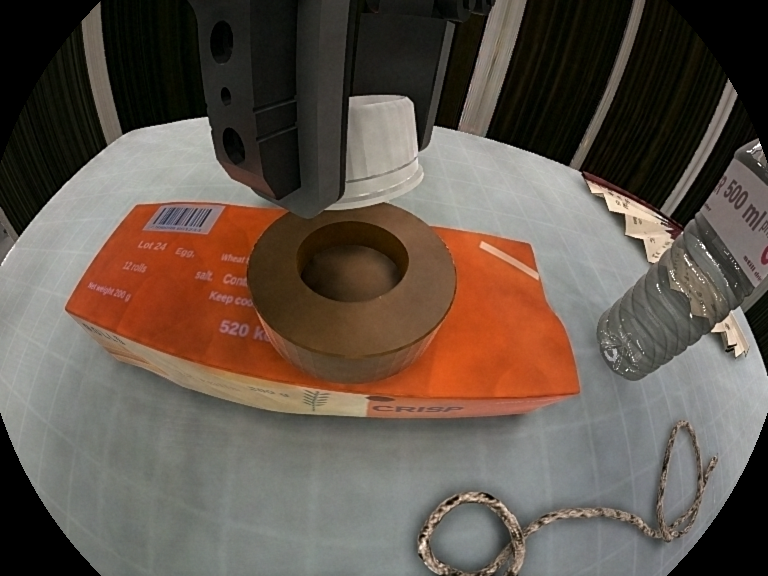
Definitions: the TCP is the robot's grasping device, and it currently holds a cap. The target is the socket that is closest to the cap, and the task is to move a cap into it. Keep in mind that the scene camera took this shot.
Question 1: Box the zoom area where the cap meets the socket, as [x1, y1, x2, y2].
[200, 70, 470, 340]
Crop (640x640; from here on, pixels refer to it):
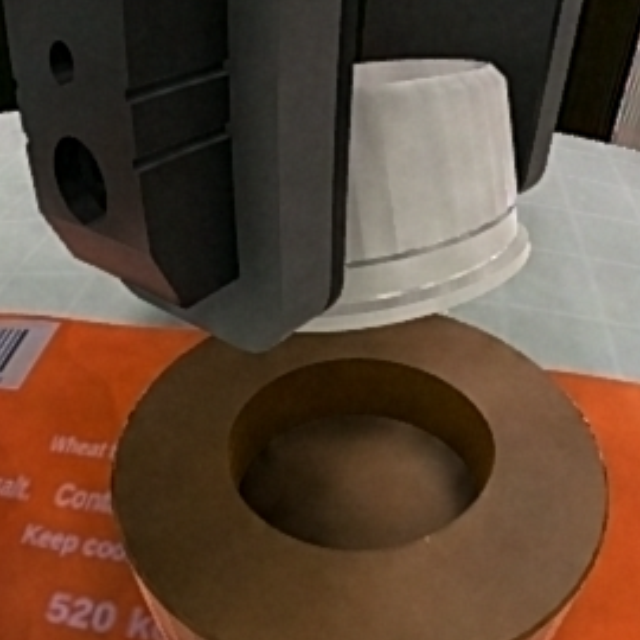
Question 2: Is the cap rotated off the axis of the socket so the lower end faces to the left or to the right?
right
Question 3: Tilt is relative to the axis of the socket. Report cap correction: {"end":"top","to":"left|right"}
{"end":"top","to":"right"}
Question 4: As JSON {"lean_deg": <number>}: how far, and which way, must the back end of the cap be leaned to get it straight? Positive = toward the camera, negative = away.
{"lean_deg": 9}
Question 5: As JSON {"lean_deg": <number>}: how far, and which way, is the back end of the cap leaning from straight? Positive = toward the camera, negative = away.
{"lean_deg": -9}
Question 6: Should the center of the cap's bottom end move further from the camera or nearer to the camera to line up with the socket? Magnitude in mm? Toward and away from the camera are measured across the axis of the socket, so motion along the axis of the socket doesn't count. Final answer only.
nearer, 0.1 mm
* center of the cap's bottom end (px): [372, 259]
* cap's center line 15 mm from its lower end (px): [354, 113]
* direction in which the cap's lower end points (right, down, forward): [0.07, 0.72, 0.69]
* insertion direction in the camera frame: [-0.13, 0.61, 0.78]
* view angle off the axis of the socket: 44°
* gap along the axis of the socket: 26.3 mm
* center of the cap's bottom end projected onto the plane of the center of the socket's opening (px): [358, 441]
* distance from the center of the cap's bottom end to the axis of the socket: 0.6 mm
